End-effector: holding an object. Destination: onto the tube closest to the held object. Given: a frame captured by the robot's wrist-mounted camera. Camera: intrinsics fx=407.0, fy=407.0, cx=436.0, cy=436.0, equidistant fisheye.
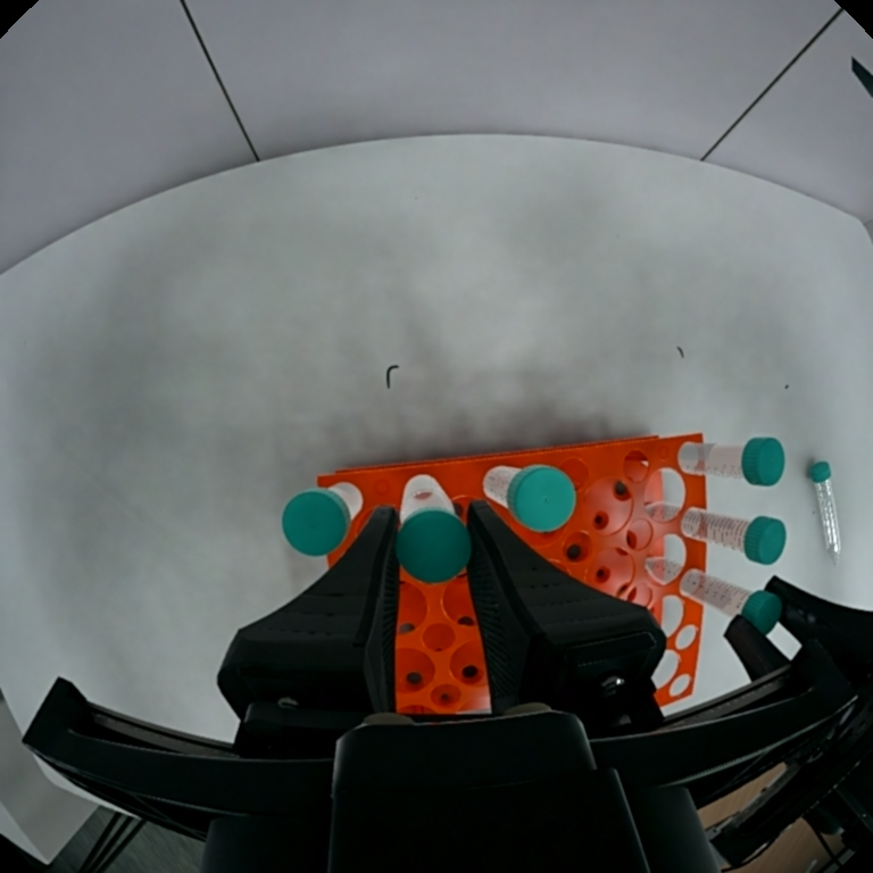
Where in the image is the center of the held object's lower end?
[432, 541]

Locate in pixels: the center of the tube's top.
[427, 515]

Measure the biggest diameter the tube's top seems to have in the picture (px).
55 px

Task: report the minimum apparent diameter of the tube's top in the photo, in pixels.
53 px

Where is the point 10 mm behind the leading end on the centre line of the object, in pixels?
[433, 547]

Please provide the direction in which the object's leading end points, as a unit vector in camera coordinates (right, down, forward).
[-0.04, 0.10, 0.99]

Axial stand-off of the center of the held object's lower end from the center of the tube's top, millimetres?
Unclear from nearly end-on: probably 0 to 7 mm. A look from the side would help.

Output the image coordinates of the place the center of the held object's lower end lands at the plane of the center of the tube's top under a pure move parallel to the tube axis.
[432, 538]

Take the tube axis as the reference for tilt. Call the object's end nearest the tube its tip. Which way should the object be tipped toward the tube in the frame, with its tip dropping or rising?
rising

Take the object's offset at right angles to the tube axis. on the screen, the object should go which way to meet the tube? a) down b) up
b
